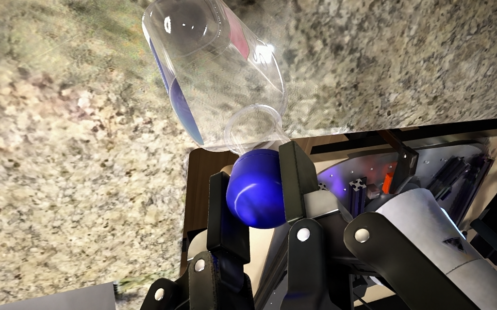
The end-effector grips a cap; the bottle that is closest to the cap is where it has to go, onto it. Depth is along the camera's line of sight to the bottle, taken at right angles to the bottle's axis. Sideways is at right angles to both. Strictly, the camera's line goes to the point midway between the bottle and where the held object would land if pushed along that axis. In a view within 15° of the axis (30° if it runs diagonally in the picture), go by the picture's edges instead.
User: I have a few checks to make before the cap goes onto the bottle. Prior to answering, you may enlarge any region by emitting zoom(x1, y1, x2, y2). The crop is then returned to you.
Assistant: zoom(180, 120, 310, 250)
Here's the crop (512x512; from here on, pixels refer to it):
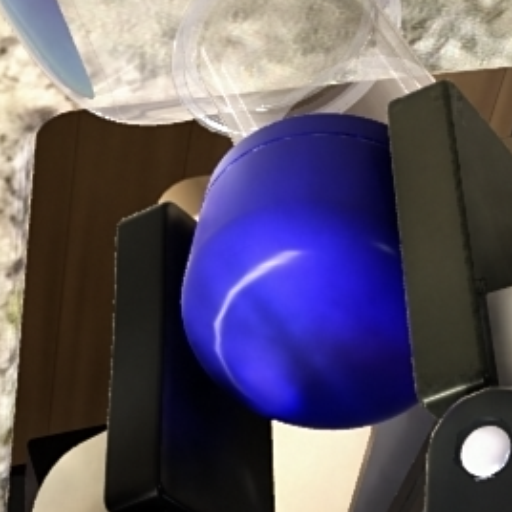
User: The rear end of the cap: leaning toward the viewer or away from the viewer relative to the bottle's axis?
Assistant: toward
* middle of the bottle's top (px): (350, 141)
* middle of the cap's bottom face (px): (336, 225)
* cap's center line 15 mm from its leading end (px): (321, 310)
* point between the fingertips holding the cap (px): (325, 192)
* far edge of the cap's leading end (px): (378, 325)
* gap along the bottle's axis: 12.8 mm
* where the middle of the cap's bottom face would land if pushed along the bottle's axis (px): (296, 154)
